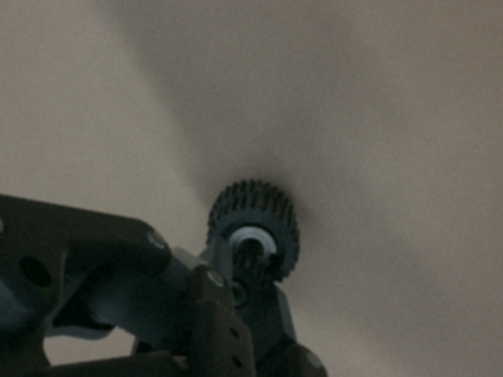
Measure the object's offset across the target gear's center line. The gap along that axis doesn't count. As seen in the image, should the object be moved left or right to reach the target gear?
Right
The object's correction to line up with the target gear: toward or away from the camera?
Toward
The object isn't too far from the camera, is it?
Yes, it is.
